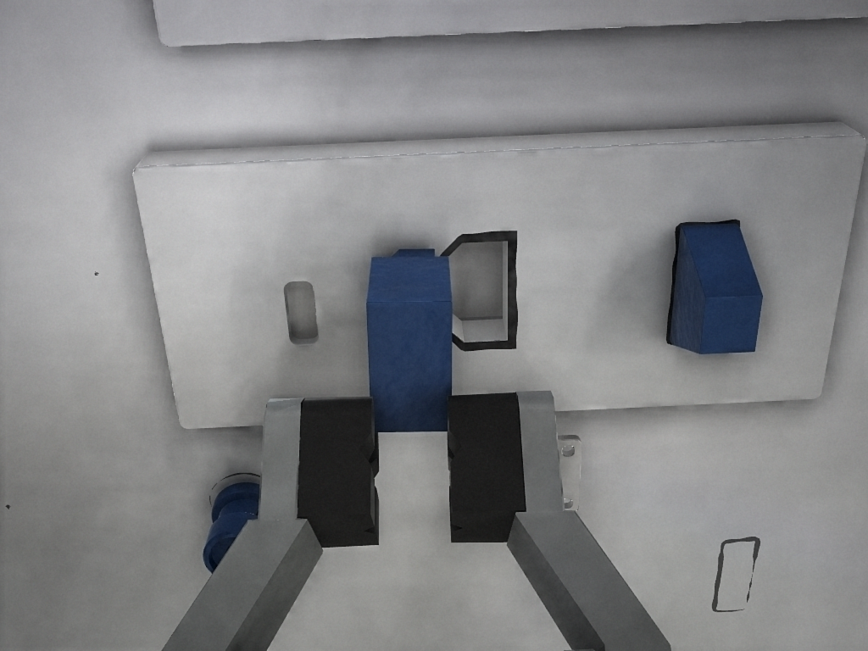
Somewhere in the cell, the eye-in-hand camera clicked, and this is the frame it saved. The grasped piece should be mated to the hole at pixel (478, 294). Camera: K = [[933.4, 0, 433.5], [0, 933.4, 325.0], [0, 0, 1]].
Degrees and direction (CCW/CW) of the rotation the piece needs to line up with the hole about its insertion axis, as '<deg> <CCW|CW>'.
2 CCW

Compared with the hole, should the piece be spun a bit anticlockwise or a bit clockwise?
anticlockwise

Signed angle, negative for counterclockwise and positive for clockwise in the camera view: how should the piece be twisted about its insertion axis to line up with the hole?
-2°

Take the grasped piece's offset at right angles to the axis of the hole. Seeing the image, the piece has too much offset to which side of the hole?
The left

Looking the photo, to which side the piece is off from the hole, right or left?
Left

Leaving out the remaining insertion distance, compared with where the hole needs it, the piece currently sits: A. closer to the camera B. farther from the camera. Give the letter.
A

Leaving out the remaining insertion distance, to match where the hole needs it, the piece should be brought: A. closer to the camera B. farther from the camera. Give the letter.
B

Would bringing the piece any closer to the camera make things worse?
Yes
